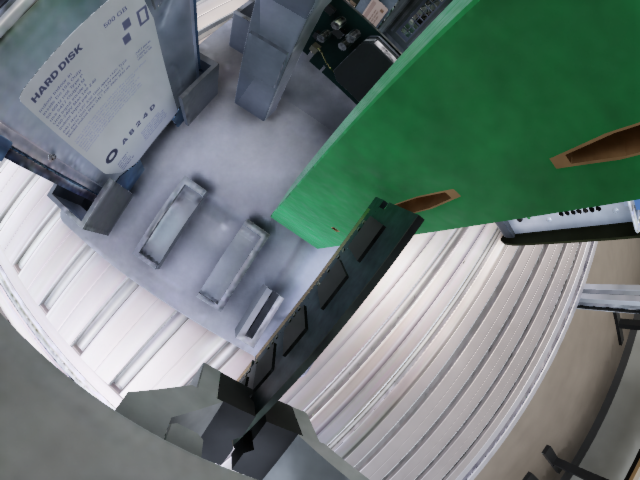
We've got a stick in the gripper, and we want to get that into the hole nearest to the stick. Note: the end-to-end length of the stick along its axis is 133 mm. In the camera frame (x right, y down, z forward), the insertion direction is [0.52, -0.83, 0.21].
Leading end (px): [395, 205]
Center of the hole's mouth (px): [411, 206]
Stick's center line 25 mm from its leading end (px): [330, 292]
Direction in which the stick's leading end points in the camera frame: [0.58, -0.80, -0.15]
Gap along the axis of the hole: 8.1 mm
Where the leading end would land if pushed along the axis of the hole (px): [409, 178]
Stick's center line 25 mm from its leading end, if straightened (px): [339, 303]

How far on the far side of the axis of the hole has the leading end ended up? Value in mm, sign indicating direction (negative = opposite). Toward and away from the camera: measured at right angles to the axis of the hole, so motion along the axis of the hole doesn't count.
-13.0

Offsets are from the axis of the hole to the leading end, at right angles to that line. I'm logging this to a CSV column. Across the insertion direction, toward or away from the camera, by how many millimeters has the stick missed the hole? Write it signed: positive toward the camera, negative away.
13.0

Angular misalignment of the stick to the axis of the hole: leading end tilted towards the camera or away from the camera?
Towards

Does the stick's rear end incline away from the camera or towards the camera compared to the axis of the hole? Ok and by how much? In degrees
20° away

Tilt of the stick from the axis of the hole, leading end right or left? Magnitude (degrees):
8° right

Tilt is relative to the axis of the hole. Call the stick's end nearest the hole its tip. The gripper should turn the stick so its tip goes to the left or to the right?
So the tip goes to the left.
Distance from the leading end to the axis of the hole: 13.5 mm
